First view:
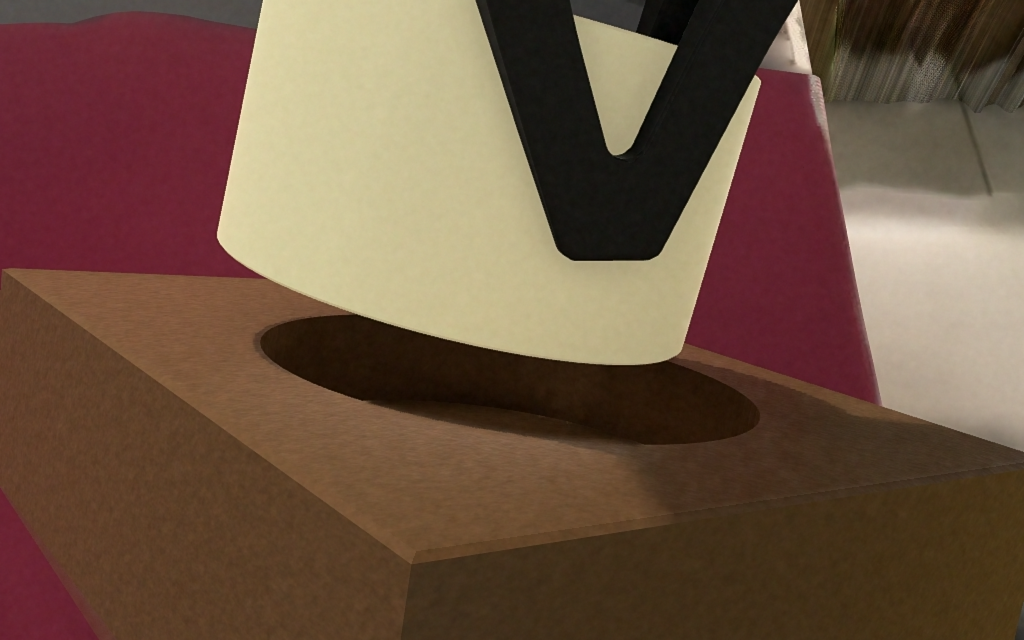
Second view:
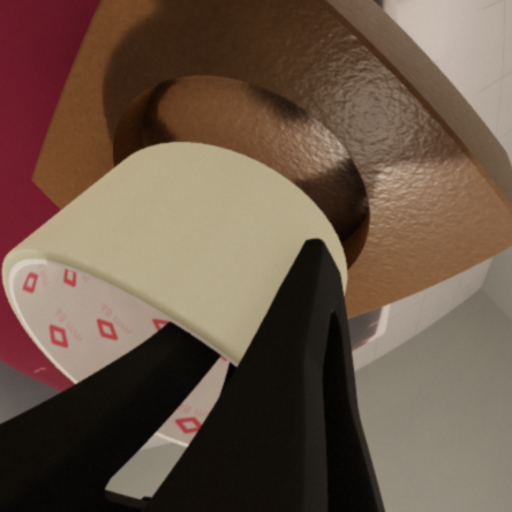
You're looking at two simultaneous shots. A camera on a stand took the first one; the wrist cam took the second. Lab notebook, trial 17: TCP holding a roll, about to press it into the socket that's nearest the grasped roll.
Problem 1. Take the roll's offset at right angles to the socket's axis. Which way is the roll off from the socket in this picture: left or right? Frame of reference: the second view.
right

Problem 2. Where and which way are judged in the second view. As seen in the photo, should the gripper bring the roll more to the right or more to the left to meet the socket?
It should bring it more to the left.

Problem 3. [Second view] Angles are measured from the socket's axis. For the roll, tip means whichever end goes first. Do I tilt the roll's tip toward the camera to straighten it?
Yes.

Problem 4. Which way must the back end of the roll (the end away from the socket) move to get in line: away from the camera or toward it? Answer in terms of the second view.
Away from the camera

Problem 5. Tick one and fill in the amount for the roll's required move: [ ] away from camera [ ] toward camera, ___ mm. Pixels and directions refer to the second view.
Toward camera, 11.7 mm
